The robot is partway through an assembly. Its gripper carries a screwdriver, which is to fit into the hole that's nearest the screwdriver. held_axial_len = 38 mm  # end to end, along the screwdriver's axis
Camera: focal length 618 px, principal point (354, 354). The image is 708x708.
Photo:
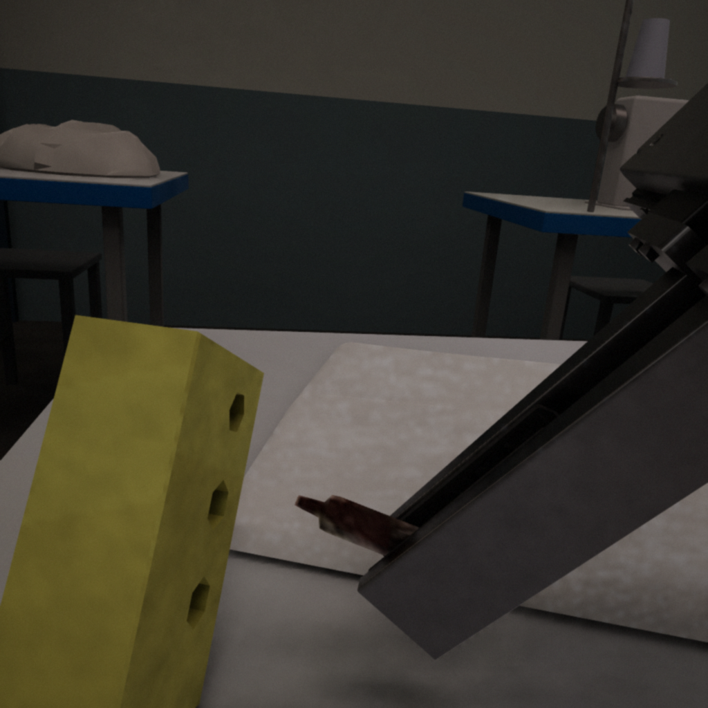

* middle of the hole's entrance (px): (218, 504)
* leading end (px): (296, 500)
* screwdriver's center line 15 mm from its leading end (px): (359, 524)
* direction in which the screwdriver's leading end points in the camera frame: [-0.93, -0.35, 0.05]
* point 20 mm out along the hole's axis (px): (304, 520)
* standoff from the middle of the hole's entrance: 17 mm
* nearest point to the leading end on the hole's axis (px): (290, 518)
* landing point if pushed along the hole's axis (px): (226, 487)
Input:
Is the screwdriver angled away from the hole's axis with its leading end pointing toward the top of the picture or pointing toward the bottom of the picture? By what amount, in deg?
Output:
up, 11°
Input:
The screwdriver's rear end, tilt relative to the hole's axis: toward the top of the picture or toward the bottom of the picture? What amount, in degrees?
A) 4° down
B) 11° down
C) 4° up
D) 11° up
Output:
B
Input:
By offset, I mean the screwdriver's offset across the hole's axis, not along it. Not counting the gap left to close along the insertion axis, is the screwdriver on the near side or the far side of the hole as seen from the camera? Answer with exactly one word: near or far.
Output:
far
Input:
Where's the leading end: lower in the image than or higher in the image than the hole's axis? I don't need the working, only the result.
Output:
higher
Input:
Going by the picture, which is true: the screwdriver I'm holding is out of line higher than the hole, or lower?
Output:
higher
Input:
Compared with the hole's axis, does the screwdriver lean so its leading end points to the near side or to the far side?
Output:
near side
